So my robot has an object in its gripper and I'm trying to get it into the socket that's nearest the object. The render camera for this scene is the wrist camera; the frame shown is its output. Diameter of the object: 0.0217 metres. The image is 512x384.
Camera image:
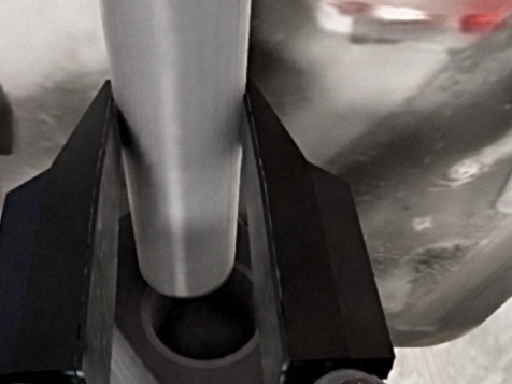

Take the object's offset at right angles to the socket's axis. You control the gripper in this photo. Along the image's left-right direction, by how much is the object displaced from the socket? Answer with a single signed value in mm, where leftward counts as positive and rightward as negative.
+4.0 mm

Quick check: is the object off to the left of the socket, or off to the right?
It's off to the left.

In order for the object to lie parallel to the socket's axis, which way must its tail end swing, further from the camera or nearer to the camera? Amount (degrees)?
further, 1.3°

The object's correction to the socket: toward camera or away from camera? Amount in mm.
Toward camera, 8.9 mm.

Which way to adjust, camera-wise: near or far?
Near.

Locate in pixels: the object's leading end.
x=186, y=256

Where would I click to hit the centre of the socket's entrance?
x=205, y=307

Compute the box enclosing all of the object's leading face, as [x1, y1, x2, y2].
[138, 217, 234, 299]

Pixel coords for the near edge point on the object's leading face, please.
x=187, y=299

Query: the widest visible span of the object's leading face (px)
96 px

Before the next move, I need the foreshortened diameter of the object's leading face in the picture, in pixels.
81 px

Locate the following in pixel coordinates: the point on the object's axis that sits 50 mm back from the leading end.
x=179, y=96

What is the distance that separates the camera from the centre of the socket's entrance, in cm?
15.3 cm

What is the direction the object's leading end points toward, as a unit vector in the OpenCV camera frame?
[-0.03, 0.61, 0.79]

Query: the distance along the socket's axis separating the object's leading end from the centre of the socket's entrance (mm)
7.8 mm

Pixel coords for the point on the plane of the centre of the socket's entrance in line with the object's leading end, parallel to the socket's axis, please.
x=187, y=274

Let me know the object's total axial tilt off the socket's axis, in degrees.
1.3°

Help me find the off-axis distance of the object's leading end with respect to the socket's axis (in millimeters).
9.7 mm
